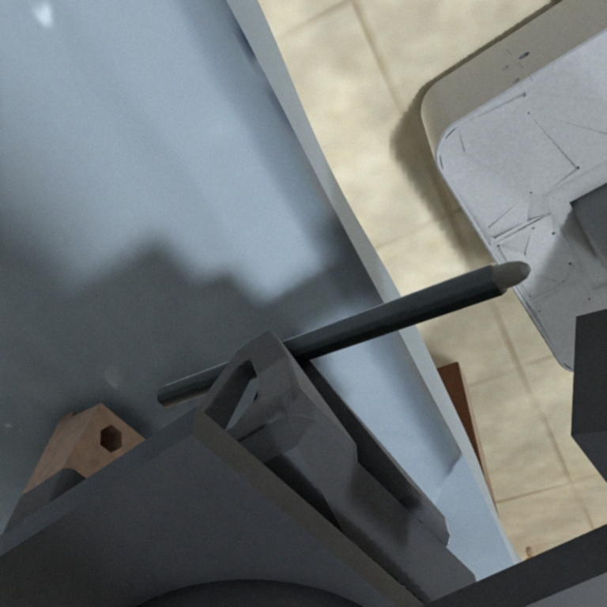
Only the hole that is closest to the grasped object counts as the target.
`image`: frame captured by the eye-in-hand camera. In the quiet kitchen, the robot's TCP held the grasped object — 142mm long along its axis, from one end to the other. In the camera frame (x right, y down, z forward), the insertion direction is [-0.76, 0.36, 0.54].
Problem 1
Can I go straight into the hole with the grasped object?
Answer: Not yet. Tilt the grasped object's tail end 3° up in the image and 4° away from the camera, pivoting on its leading end. Shift the grasped object 0.007 m down in the image and 0.003 m toward the camera. Then push it straight in.
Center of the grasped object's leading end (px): (165, 396)
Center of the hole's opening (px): (111, 438)
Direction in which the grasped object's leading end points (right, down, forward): [-0.74, 0.30, 0.61]
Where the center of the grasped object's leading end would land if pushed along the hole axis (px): (111, 420)
